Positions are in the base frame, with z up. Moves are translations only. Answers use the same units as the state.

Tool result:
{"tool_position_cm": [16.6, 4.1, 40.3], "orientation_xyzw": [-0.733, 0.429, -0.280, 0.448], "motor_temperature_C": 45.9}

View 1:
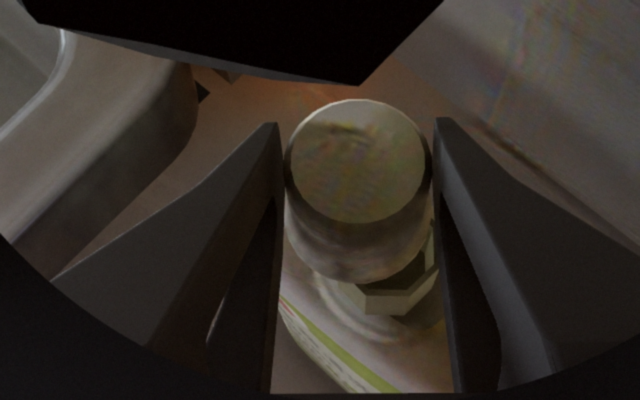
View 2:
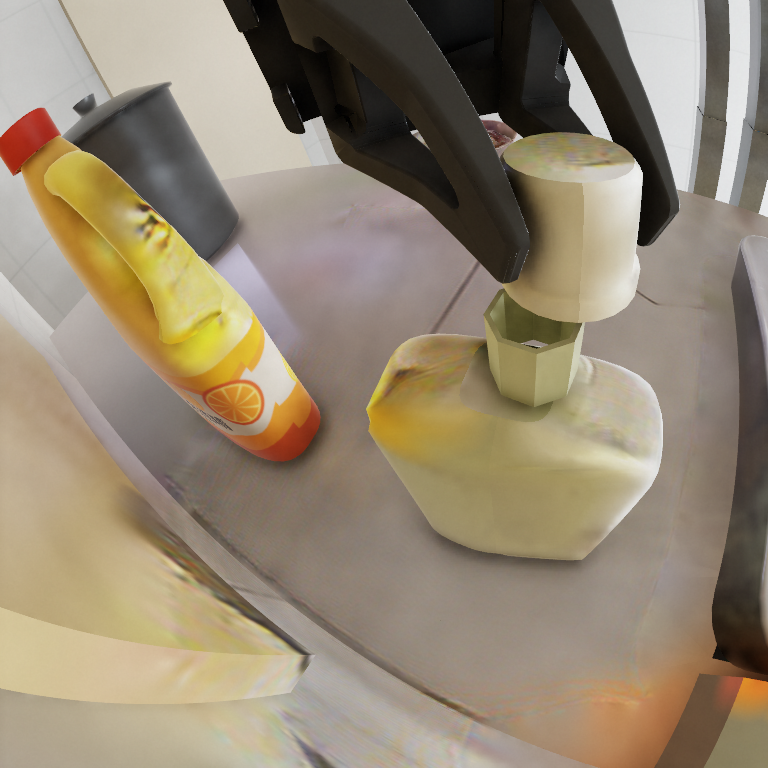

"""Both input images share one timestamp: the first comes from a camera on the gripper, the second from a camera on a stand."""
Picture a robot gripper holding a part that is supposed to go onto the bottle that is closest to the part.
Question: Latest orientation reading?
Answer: [-0.733, 0.429, -0.280, 0.448]
